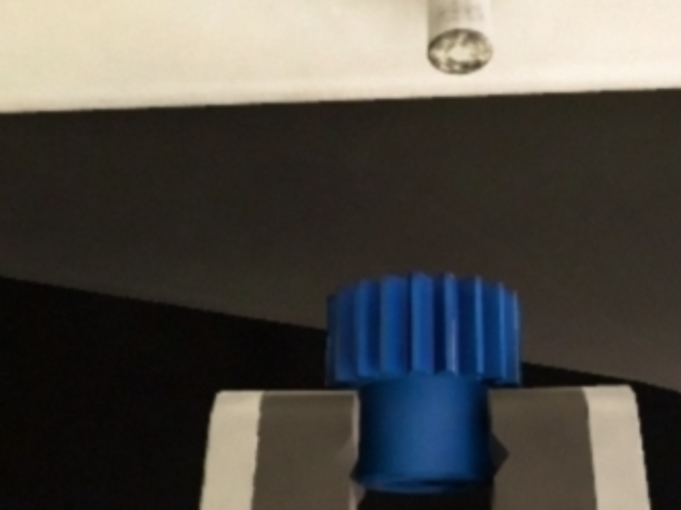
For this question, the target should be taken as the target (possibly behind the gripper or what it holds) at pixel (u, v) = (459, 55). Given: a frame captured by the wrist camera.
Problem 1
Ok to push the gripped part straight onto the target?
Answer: Not yet. Swing the gripped part's back end 9 degrees nearer to the camera, pivoting on its leading end. Shift the gripped part 5 mm to the right and 9 mm nearer to the camera. Then guide it straight on.
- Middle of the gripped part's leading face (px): (422, 302)
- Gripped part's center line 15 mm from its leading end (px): (423, 432)
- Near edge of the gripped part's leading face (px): (419, 270)
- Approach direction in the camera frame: [0.00, -0.91, 0.42]
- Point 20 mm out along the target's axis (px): (465, 200)
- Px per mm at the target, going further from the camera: 5.7
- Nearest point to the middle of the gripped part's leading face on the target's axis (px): (468, 263)
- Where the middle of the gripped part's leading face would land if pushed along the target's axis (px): (419, 104)
